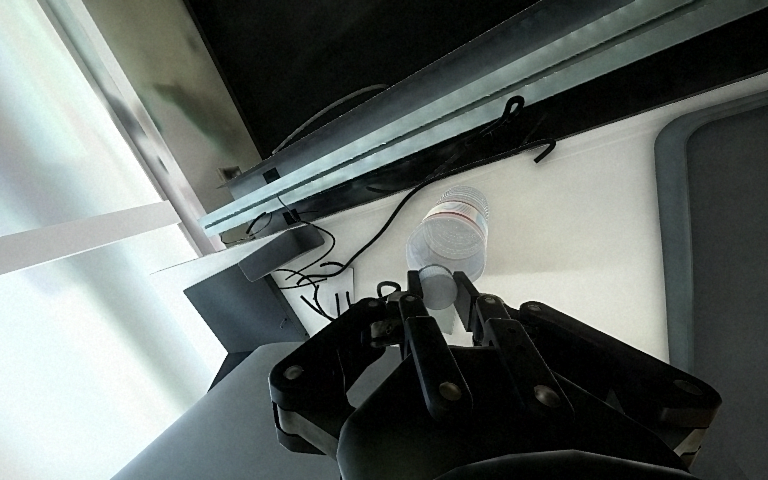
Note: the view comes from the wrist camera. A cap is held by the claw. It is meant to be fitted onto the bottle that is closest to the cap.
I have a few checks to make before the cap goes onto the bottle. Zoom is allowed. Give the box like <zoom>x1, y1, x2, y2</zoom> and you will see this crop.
<zoom>380, 240, 480, 340</zoom>
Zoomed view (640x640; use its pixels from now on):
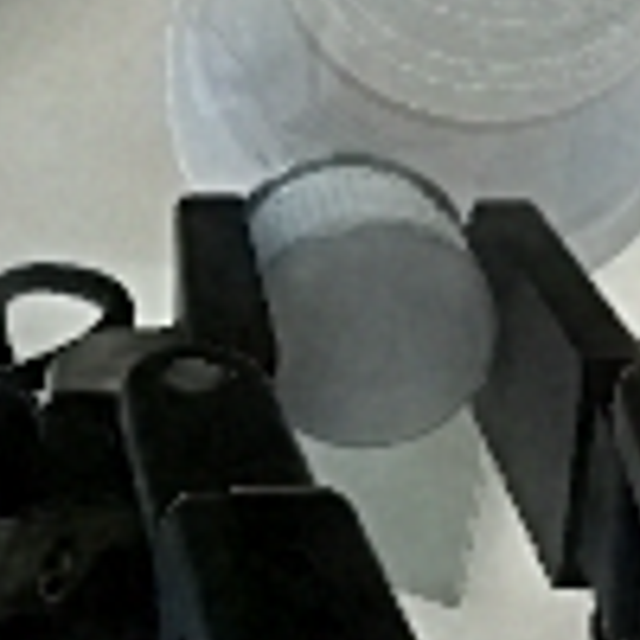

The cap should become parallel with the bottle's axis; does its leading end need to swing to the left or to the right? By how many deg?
Right, 16.7 degrees

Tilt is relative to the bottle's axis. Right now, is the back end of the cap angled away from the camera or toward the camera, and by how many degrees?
Toward the camera, 14.5 degrees

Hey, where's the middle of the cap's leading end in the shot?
[343, 268]

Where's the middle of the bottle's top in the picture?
[357, 229]

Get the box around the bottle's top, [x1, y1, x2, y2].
[256, 136, 464, 318]

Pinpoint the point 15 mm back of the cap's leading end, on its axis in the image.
[366, 332]

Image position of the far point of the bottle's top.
[325, 309]

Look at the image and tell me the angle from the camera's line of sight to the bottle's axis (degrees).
33.0 degrees

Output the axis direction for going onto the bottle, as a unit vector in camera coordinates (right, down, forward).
[0.38, -0.38, 0.84]

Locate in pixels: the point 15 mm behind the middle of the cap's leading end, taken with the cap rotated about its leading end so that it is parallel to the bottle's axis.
[312, 347]

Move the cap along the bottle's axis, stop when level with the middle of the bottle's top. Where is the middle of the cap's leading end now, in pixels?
[359, 229]

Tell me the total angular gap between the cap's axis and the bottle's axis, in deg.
22.0 degrees
